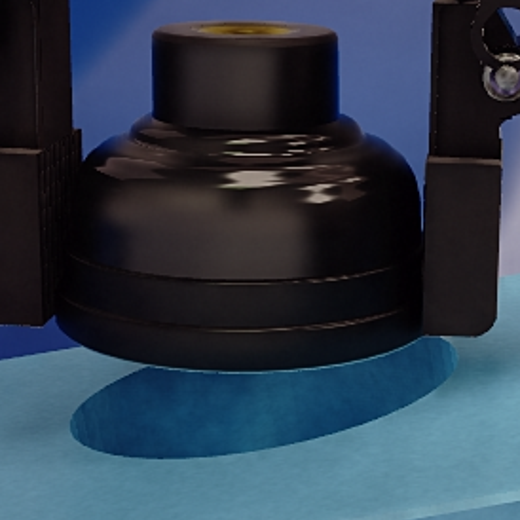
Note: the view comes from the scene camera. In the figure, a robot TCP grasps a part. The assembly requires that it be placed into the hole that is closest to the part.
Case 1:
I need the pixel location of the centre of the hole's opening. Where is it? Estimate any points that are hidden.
(265, 385)

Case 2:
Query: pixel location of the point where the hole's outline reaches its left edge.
(69, 422)

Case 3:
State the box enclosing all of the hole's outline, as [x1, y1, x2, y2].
[69, 325, 457, 458]

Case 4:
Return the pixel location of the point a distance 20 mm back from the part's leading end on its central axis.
(247, 136)

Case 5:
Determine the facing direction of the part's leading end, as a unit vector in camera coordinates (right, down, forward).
[-0.03, 0.95, 0.30]

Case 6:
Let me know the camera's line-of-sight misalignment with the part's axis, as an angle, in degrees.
74

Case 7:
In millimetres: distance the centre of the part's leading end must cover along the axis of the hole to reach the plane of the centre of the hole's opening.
7.8 mm

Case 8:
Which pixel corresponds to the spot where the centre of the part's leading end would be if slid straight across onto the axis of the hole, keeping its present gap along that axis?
(252, 318)

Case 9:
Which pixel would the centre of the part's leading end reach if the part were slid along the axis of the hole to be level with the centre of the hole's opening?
(262, 385)

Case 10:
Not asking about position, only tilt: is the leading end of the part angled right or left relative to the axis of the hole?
Left

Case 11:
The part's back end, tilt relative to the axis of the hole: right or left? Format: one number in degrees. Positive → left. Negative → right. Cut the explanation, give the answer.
-10

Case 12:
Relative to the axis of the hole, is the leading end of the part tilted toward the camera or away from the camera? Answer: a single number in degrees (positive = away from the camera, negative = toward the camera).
2

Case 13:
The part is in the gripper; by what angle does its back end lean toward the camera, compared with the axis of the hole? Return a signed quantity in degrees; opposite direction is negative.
2

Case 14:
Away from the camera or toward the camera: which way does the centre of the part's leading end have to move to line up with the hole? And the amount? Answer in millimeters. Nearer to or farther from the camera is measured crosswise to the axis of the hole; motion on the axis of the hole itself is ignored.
0.2 mm toward
